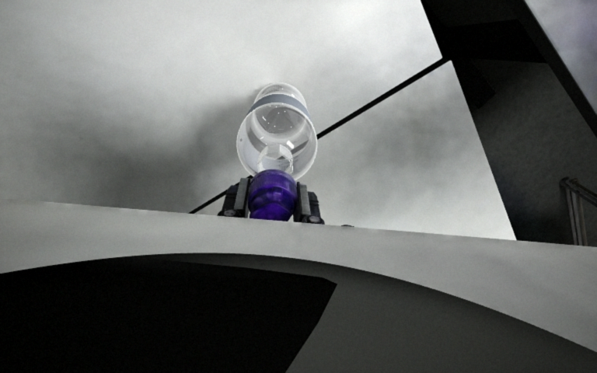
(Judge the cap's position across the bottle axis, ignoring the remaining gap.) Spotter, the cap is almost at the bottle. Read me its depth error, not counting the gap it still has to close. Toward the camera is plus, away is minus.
-4.4 mm
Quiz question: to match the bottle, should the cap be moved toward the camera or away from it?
Toward it
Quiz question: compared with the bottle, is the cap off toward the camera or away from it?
Away from it
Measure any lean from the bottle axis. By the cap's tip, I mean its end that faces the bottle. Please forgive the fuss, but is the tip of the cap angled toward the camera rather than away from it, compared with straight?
Yes
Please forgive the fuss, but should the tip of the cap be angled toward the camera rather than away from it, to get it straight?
No
